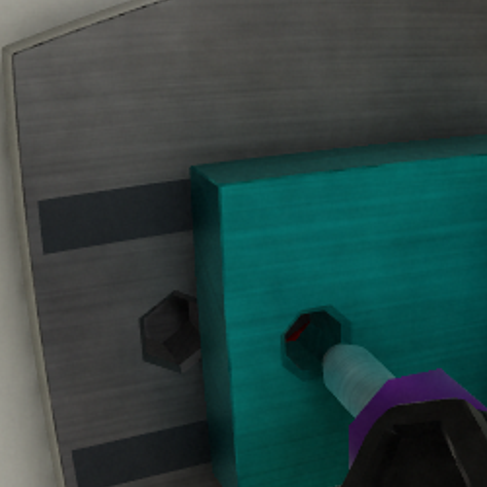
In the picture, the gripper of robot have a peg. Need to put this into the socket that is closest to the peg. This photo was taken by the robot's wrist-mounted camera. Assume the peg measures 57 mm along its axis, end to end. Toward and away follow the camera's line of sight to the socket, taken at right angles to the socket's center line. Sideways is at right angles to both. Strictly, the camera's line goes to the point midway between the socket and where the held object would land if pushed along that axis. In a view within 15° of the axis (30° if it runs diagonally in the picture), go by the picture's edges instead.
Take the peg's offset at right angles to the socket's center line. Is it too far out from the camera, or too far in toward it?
Too far out from the camera, 3.3 mm.
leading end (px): (337, 359)
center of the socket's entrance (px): (316, 343)
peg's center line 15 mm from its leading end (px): (381, 404)
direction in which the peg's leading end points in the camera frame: [-0.49, -0.41, 0.77]
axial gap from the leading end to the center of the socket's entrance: 2.1 mm
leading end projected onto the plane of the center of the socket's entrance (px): (331, 354)
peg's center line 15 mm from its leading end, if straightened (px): (385, 399)
